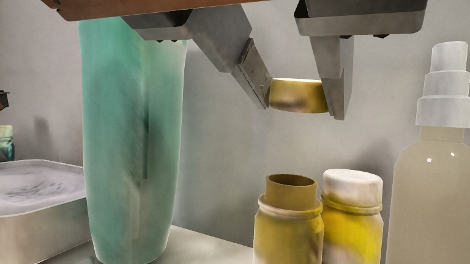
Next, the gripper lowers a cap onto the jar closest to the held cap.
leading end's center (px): (298, 107)
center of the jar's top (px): (291, 179)
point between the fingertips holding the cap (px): (301, 100)
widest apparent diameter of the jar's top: 53 px
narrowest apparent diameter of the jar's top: 12 px
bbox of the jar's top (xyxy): [265, 173, 317, 186]
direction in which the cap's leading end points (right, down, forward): [-0.04, 0.97, 0.25]
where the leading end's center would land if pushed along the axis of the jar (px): (294, 177)
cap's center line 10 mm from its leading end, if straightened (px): (300, 88)
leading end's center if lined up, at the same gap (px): (295, 107)
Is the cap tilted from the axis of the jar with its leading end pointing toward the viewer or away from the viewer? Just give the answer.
away
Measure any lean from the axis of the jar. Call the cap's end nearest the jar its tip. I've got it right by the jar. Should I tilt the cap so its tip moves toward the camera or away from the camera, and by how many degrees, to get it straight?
Tip toward the camera, 10.2°
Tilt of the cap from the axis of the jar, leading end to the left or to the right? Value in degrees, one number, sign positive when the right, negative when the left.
-2.4
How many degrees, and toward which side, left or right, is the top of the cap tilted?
2.4 degrees, right
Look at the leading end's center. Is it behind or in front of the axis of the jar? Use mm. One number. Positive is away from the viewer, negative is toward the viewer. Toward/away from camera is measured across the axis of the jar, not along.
5.1
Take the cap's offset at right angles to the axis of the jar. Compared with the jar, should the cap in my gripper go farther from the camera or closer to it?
It should go closer to the camera.
